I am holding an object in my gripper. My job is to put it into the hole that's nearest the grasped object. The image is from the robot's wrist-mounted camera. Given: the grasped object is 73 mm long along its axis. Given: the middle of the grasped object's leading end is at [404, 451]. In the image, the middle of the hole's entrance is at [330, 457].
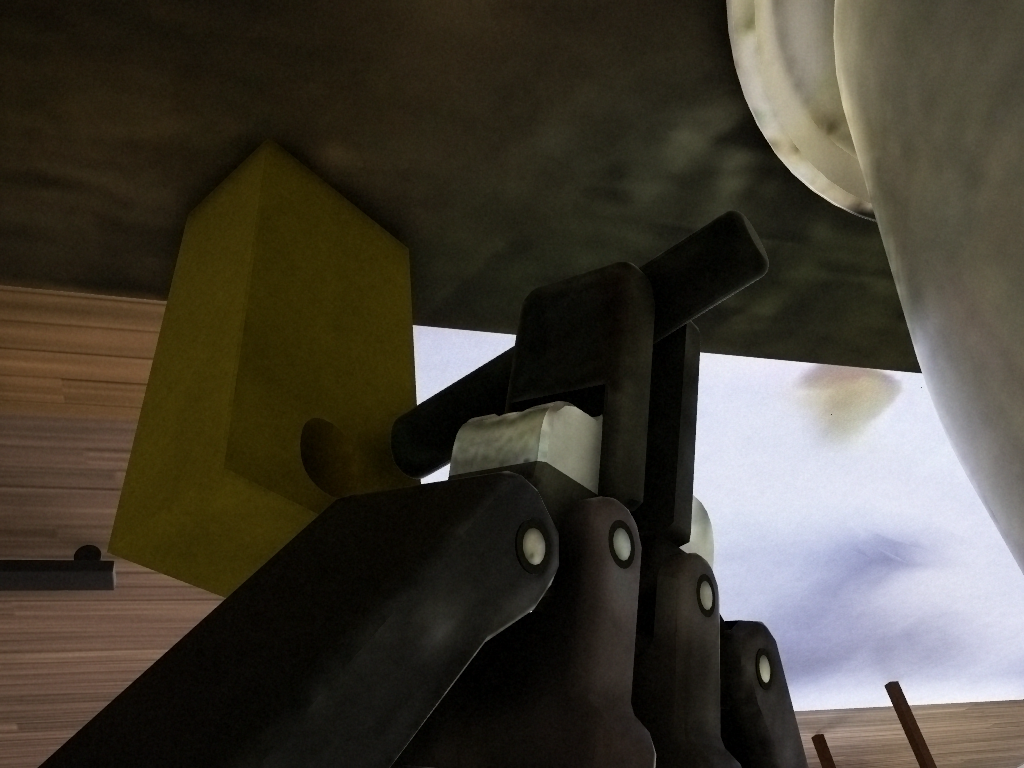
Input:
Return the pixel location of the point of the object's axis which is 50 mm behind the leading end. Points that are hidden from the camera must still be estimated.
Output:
[629, 314]
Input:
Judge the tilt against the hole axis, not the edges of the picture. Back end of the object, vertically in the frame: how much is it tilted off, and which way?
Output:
2°, down
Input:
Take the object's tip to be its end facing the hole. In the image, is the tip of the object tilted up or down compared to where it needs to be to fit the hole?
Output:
up
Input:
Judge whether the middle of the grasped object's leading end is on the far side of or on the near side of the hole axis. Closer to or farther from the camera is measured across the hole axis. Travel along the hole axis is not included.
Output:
far side
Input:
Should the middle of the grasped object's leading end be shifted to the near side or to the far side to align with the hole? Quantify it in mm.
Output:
near side, 13 mm
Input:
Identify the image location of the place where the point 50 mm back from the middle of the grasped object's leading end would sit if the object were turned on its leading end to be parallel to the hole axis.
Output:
[626, 304]
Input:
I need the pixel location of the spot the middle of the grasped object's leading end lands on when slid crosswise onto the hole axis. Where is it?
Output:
[348, 444]
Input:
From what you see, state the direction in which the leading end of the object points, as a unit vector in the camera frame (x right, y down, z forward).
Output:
[-0.77, 0.47, 0.44]
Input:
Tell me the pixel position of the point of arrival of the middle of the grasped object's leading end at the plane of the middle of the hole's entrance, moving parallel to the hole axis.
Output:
[386, 463]
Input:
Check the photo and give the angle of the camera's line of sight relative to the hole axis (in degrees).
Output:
53 deg
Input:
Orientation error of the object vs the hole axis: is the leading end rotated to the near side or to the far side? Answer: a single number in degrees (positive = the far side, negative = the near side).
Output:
2
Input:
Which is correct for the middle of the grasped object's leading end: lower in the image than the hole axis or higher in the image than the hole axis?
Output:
lower
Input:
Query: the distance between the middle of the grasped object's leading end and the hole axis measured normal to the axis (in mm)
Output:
15 mm
